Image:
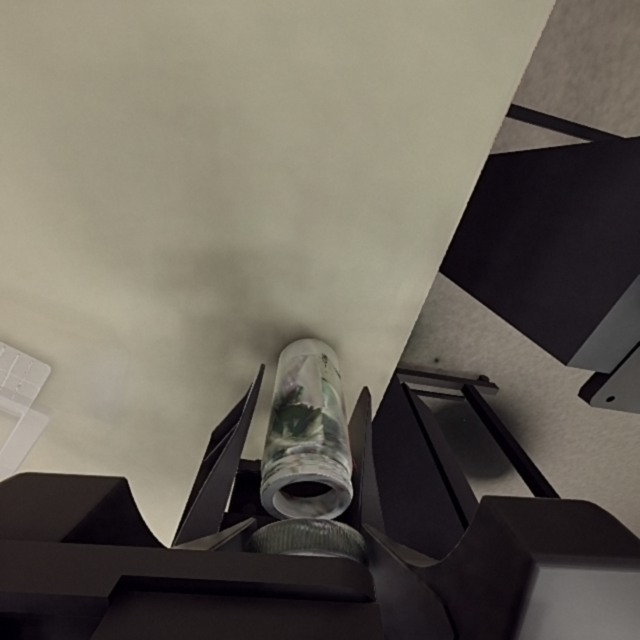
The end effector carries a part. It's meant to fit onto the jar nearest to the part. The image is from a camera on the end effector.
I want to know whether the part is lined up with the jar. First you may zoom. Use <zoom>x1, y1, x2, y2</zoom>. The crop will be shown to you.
<zoom>200, 410, 400, 610</zoom>
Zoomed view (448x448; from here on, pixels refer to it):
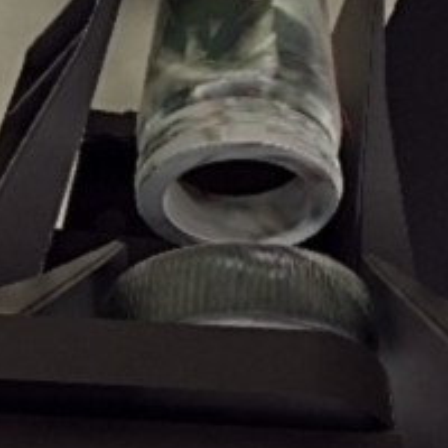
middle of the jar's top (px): [238, 203]
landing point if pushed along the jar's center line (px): [239, 211]
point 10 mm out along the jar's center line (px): [237, 255]
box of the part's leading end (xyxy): [103, 239, 371, 363]
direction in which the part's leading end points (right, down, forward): [-0.02, -0.49, 0.87]

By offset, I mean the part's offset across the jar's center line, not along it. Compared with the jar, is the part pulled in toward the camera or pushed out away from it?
Pushed out

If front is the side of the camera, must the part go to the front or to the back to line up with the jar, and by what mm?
To the front, 3.0 mm.
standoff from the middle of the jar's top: 17.6 mm

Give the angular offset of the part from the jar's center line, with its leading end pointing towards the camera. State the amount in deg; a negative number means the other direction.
1
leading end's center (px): [238, 308]
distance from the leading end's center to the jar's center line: 3.0 mm
